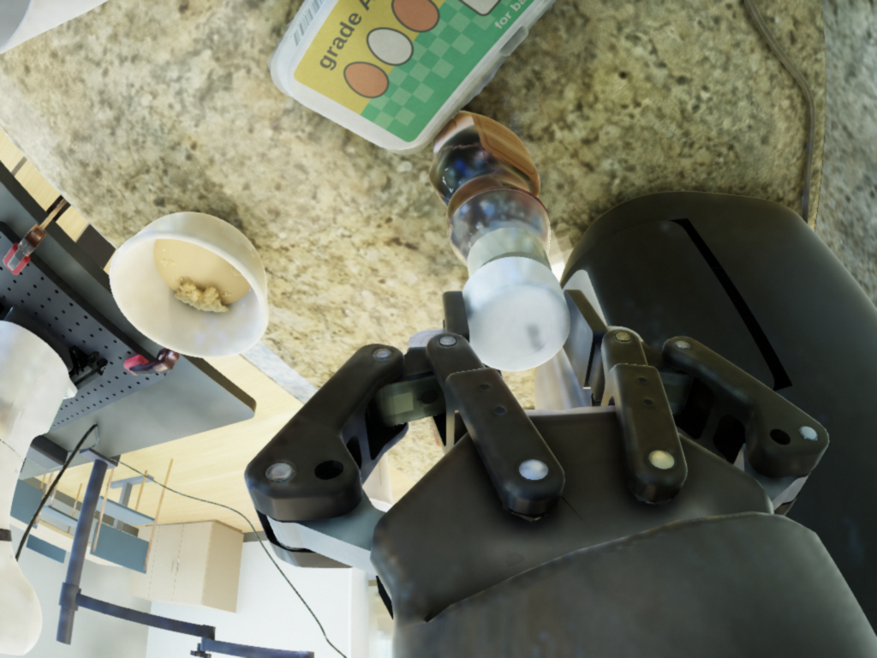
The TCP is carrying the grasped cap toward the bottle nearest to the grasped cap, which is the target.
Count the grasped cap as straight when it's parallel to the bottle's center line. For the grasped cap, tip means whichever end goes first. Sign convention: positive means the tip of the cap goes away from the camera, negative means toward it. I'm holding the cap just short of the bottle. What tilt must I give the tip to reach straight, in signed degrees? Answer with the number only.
-15
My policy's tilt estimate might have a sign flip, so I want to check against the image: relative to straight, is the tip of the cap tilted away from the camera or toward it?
The tip is tilted away from the camera.
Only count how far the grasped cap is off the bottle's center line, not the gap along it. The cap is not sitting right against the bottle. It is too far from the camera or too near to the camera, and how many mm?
Too near to the camera, by 3.2 mm.
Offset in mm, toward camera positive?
3.2 mm
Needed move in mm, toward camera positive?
-3.2 mm
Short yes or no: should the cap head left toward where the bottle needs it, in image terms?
No
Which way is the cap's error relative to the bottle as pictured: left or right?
Left
